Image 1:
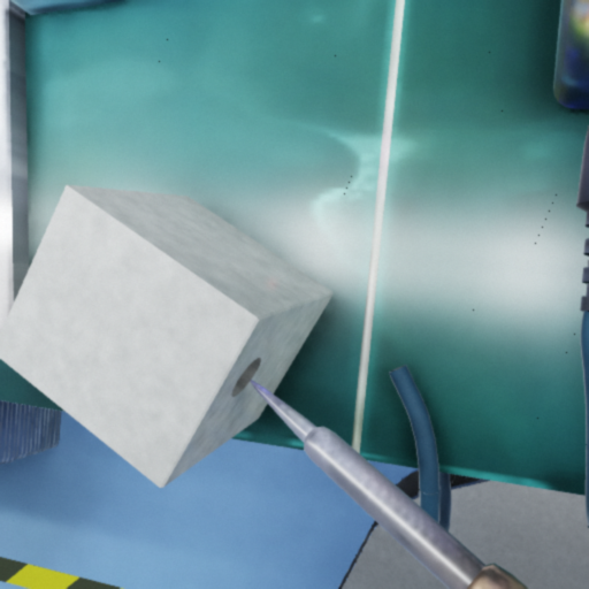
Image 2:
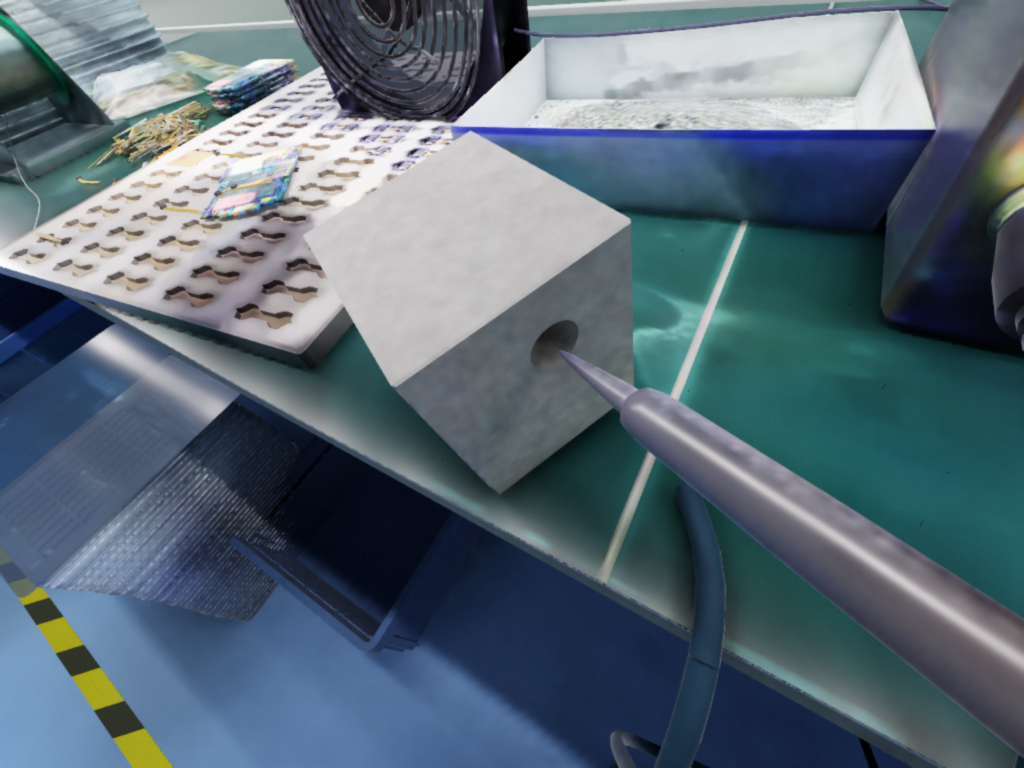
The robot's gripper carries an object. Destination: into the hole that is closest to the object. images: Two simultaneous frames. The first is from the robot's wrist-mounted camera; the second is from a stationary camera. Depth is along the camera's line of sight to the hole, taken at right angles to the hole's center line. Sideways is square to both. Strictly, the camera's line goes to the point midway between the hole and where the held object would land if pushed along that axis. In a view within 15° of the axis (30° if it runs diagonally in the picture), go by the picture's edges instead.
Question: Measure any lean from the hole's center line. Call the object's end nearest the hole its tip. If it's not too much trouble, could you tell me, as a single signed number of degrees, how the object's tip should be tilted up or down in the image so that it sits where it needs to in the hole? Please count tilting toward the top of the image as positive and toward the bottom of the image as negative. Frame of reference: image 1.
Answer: -5°
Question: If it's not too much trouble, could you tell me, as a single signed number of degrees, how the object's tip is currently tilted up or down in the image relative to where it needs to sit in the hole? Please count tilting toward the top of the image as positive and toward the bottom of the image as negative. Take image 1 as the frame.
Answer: +5°
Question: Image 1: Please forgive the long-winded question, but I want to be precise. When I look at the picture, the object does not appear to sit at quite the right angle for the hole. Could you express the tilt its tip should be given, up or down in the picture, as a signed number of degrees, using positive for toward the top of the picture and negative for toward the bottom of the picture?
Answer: -5°
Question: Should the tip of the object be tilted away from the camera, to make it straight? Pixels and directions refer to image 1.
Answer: No
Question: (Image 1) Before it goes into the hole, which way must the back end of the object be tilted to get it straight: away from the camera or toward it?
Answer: The back end must be tilted 14° away from the camera.
